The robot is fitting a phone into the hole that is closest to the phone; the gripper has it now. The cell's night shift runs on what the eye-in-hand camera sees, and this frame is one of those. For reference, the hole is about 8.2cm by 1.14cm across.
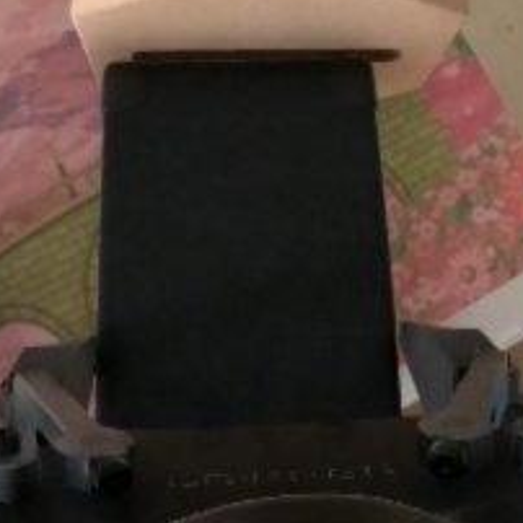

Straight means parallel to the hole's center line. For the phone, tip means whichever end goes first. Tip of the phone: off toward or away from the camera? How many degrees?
Away, 9.3°
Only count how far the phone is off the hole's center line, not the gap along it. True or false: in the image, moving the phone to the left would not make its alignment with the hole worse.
False
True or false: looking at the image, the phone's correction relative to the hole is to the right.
True
